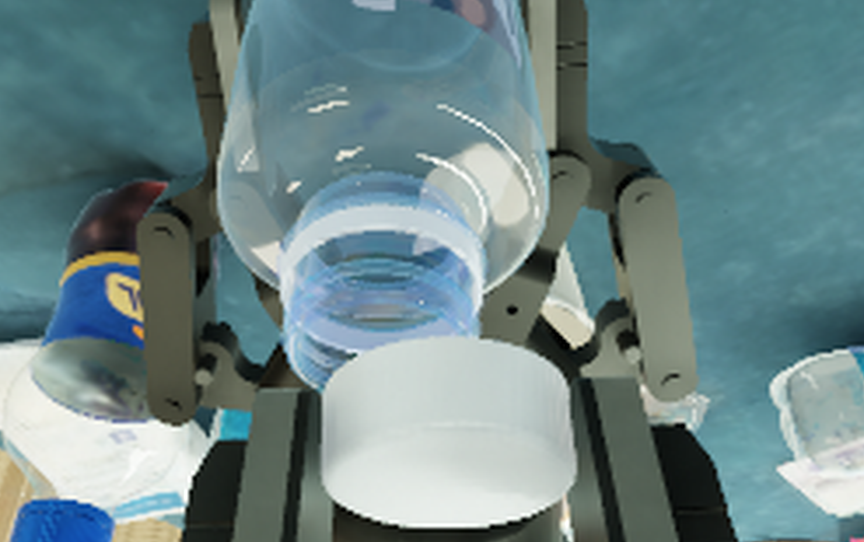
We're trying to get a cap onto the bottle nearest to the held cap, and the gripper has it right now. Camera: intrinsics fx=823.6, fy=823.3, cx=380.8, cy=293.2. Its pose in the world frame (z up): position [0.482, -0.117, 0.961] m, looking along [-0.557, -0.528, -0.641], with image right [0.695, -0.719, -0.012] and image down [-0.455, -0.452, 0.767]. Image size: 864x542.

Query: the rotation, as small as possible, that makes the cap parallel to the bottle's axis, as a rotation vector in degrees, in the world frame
[-3, 3, 0]
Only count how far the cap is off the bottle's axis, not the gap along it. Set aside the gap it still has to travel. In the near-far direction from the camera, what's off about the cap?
It's too near the camera.
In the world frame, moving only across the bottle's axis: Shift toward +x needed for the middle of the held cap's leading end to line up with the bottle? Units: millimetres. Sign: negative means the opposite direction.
-10.9
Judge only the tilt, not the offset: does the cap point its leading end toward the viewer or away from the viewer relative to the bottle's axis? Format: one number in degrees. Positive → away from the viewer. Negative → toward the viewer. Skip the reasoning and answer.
-5
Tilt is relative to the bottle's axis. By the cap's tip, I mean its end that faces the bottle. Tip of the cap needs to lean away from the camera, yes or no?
Yes
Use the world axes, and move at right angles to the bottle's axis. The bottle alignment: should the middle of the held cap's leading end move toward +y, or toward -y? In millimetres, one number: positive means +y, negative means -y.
1.2
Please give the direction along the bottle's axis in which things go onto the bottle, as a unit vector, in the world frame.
[0.00, 0.00, -1.00]
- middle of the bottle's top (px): (380, 356)
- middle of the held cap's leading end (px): (444, 400)
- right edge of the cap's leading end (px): (567, 399)
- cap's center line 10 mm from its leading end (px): (447, 472)
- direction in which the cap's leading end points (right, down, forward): [0.01, -0.82, 0.58]
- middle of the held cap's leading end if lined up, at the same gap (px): (379, 427)
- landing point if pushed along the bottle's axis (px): (441, 327)
